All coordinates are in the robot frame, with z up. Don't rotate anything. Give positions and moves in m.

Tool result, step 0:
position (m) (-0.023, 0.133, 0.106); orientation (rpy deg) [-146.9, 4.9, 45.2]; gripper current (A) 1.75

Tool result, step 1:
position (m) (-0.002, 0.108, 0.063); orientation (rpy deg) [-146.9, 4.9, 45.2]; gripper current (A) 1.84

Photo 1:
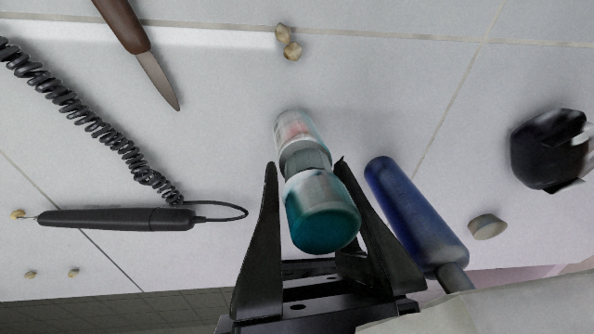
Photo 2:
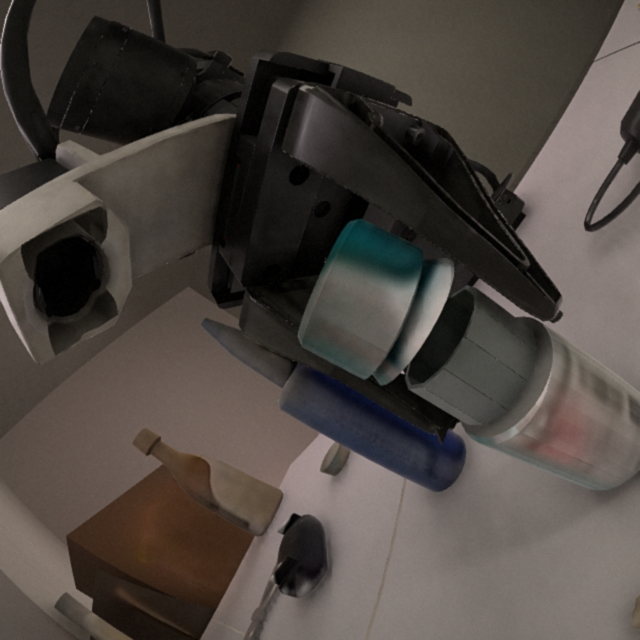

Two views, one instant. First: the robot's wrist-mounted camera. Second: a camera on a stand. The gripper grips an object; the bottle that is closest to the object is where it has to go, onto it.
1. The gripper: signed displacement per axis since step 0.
(0.021, -0.025, -0.043)
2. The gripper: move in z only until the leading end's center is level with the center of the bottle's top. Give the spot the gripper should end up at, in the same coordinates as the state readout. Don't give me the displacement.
(-0.002, 0.108, 0.055)
